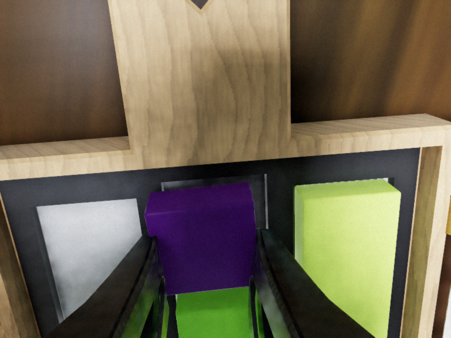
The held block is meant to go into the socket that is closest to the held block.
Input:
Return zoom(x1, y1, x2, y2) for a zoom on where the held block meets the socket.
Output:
zoom(90, 68, 360, 338)
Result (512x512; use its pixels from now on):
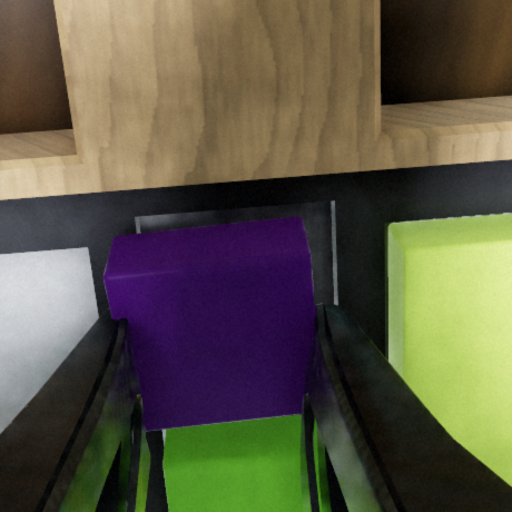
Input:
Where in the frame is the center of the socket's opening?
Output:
(242, 298)
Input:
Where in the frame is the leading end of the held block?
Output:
(218, 302)
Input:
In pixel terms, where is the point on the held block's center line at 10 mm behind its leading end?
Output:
(218, 344)
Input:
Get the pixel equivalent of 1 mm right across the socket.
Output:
6.5
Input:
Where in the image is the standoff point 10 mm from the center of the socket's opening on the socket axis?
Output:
(245, 331)
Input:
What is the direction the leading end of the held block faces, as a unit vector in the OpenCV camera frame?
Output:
[-0.05, -0.43, 0.90]
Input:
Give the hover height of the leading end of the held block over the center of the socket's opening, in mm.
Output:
2.2
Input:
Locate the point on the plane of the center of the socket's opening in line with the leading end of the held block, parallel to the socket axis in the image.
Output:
(218, 296)
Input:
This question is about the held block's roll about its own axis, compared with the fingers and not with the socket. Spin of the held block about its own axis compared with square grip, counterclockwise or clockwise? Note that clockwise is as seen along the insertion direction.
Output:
counterclockwise
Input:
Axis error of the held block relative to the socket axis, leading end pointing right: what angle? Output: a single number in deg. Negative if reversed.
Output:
0.6
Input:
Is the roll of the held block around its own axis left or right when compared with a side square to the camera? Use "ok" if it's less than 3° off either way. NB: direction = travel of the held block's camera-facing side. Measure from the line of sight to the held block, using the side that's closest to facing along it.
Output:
left
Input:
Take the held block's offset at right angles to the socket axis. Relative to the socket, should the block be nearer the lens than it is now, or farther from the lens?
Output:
Farther
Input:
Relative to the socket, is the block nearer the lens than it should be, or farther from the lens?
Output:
Nearer
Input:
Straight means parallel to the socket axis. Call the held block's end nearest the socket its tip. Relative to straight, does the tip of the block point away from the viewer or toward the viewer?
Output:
toward
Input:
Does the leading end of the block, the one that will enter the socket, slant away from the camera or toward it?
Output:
toward
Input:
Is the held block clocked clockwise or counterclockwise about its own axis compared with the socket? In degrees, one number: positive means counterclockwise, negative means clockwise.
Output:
2.1
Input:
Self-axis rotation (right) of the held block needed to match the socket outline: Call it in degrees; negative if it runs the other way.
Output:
2.1
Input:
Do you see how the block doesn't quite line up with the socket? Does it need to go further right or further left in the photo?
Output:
It needs to go further right.
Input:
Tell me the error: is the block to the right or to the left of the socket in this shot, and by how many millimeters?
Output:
To the left, 3.6 millimeters
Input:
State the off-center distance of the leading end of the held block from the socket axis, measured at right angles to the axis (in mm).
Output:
3.7
